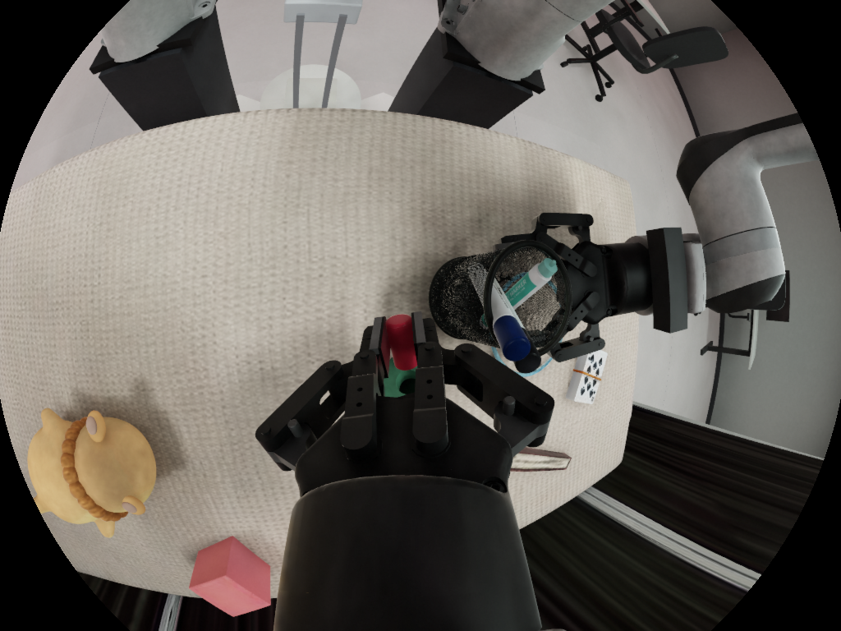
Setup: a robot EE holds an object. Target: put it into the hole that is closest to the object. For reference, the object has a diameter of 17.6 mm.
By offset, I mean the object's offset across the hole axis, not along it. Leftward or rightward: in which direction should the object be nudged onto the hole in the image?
Leftward
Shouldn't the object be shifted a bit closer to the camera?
Yes
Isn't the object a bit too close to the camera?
No
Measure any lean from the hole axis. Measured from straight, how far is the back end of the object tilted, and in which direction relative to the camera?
35°, away from the camera
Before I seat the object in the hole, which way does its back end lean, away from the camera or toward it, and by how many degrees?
Away from the camera, by 35 degrees.
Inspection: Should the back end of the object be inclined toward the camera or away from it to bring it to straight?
The back end should be inclined 35° toward the camera.
